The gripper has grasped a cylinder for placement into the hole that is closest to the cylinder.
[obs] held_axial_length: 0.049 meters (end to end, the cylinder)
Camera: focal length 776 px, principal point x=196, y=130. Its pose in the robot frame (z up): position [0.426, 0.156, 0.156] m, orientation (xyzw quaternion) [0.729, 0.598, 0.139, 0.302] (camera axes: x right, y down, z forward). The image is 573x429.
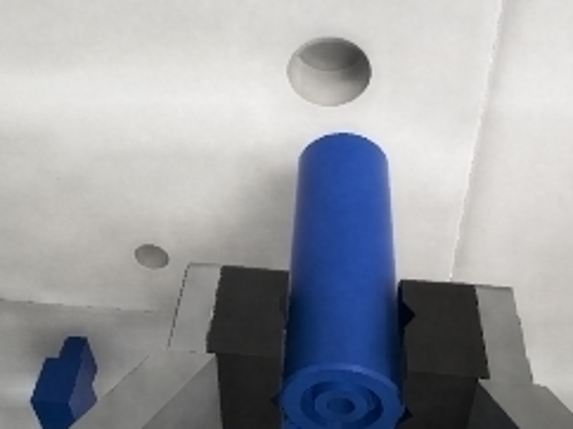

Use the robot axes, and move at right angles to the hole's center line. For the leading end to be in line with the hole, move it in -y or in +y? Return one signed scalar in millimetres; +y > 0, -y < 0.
-3

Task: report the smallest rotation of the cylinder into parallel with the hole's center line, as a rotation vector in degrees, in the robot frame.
[1, 1, 0]

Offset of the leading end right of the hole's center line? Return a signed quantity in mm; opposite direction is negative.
3

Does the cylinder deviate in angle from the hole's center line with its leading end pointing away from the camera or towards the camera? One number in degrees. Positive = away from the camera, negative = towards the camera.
1

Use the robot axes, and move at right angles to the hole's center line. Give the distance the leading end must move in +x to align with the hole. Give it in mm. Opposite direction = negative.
-3

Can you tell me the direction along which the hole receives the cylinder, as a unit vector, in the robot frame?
[0.00, 0.00, -1.00]

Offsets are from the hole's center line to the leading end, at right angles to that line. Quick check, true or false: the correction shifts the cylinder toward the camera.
True

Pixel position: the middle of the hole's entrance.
x=328, y=73

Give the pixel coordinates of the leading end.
x=342, y=167

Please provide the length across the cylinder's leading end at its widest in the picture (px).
91 px

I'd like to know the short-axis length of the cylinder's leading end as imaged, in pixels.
70 px

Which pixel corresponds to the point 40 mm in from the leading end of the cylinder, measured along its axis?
x=341, y=348

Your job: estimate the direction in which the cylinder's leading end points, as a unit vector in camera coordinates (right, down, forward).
[0.16, -0.59, 0.79]

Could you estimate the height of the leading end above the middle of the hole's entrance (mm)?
26 mm

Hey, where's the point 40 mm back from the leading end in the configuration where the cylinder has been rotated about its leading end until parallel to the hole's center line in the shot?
x=339, y=352

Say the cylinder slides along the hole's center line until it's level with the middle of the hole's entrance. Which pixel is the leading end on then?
x=344, y=84

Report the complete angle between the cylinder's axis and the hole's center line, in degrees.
1 deg
